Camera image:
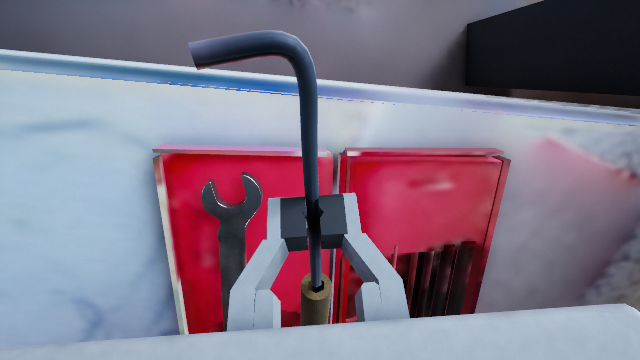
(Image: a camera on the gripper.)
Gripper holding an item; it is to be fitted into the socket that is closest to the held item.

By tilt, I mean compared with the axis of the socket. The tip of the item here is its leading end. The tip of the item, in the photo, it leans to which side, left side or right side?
right
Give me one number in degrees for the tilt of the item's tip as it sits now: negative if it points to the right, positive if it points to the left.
-3°
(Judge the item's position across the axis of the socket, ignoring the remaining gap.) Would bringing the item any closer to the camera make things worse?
Yes
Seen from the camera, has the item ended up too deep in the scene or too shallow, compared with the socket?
Too shallow
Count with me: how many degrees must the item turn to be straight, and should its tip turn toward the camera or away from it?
2 degrees, toward the camera.
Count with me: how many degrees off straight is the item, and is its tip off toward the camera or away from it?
2 degrees, away from the camera.
